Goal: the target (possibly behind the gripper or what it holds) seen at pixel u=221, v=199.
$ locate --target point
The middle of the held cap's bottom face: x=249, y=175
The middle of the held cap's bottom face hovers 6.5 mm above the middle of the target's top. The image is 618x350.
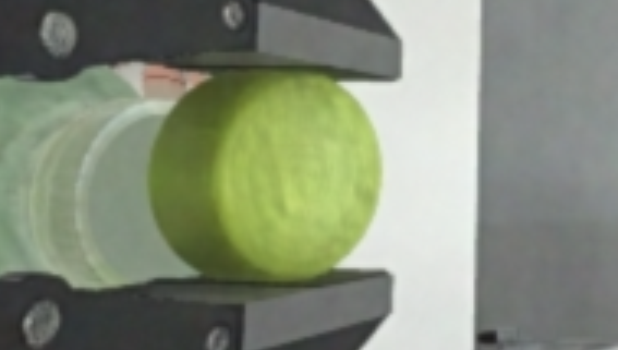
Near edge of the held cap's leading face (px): x=145, y=175
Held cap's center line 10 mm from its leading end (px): x=300, y=174
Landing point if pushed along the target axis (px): x=211, y=175
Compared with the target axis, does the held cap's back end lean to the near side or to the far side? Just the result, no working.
Near side
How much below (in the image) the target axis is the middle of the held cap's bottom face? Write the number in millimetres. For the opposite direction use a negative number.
-3
